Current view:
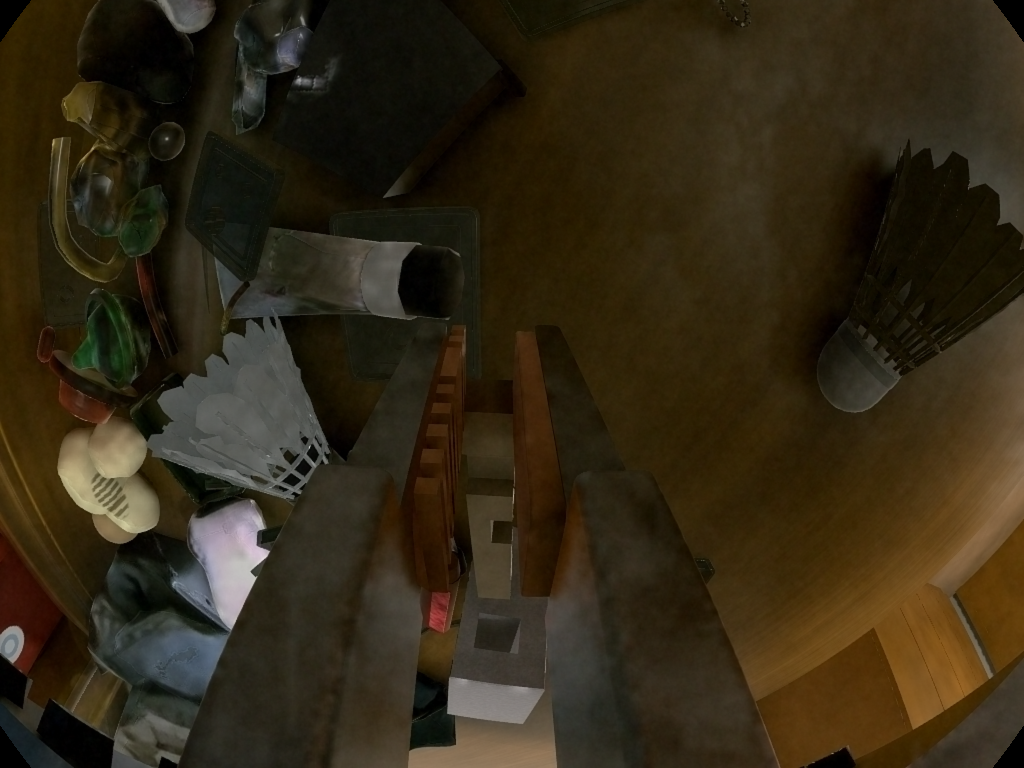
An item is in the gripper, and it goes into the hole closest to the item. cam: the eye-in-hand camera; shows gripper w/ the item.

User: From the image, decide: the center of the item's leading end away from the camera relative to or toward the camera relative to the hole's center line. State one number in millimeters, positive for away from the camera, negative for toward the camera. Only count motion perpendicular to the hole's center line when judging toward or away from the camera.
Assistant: 5.4

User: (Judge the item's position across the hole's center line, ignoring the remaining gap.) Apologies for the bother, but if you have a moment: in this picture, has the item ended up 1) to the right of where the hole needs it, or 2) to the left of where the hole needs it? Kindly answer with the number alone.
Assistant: 2

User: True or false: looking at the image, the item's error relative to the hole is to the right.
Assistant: False

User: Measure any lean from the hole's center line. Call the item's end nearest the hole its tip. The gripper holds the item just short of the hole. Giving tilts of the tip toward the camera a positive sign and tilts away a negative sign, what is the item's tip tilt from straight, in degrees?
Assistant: -9°

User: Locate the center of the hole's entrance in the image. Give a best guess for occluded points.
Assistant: (498, 633)

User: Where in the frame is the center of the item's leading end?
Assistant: (495, 585)

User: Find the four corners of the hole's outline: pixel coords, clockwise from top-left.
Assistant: (479, 612), (521, 618), (518, 653), (473, 647)

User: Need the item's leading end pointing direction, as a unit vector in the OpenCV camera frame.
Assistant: [-0.02, 0.79, 0.61]

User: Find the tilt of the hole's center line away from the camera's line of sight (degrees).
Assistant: 28°

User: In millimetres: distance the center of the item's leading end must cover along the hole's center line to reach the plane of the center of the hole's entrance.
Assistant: 20.1 mm

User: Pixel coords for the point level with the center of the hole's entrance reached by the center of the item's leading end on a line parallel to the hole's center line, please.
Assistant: (488, 616)

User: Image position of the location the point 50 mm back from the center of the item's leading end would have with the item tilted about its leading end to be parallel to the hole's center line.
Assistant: (519, 457)
